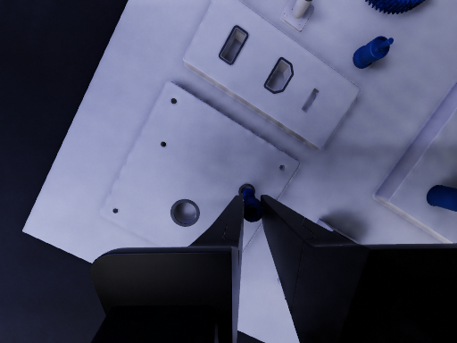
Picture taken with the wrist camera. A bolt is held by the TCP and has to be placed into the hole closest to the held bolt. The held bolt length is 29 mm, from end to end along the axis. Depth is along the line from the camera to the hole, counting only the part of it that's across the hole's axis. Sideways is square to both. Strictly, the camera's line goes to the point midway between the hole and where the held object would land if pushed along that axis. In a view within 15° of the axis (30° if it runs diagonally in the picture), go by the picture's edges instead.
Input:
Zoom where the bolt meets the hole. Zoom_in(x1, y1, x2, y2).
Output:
zoom_in(200, 140, 300, 240)
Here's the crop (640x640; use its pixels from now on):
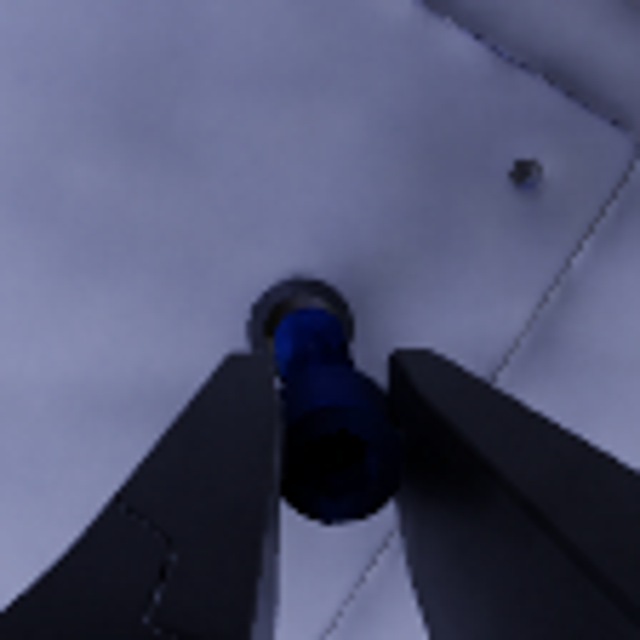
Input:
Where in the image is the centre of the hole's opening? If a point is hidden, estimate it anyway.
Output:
(300, 330)
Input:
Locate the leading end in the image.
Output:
(308, 336)
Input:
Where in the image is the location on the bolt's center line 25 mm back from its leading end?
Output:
(334, 446)
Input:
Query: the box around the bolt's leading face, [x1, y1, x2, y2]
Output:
[273, 304, 344, 369]
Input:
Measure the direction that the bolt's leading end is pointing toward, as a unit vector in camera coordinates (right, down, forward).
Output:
[0.01, -0.29, 0.96]
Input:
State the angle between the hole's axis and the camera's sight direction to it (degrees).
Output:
18°
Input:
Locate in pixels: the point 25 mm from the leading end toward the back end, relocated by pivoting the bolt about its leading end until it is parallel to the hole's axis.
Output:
(351, 413)
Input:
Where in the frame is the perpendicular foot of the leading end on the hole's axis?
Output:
(304, 337)
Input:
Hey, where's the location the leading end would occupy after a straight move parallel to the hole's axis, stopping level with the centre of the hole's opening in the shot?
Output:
(304, 330)
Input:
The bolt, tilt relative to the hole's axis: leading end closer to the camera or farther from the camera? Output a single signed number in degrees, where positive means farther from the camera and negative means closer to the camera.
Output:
-5
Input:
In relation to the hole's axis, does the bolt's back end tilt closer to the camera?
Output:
no
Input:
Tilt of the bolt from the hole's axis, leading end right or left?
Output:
right
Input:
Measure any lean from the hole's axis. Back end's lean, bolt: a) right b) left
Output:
b
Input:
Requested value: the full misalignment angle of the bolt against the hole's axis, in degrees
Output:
8°
